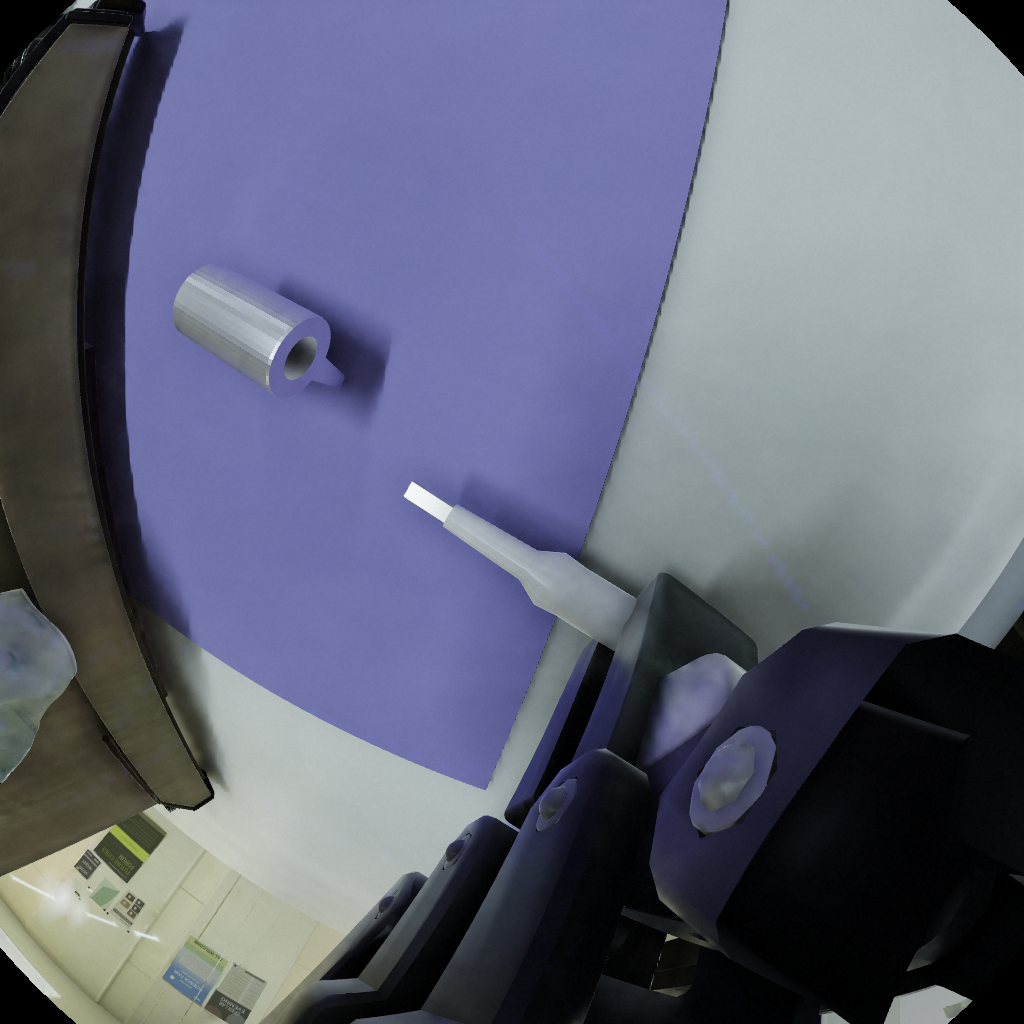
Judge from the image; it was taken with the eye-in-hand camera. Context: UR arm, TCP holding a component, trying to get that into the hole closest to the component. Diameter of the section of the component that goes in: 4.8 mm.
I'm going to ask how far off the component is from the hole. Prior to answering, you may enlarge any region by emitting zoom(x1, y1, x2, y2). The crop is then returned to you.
zoom(110, 220, 570, 680)
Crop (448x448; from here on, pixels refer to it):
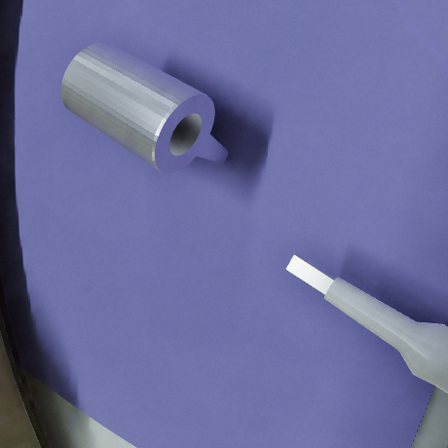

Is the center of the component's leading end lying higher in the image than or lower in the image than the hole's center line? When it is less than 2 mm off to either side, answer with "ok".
Lower

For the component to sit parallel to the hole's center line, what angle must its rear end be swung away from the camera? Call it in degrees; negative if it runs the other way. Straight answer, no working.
1

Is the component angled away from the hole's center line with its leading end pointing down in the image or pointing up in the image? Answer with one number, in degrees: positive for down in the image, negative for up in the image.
0

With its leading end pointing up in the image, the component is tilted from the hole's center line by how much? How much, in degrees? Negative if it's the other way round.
0

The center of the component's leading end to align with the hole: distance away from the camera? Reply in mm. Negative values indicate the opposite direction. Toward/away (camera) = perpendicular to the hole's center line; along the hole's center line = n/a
-5.8
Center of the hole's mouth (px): [186, 134]
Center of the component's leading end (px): [290, 261]
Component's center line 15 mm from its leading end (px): [370, 312]
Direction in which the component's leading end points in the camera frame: [-0.84, -0.53, 0.02]
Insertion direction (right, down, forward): [-0.85, -0.53, 0.01]
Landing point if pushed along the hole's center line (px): [174, 185]
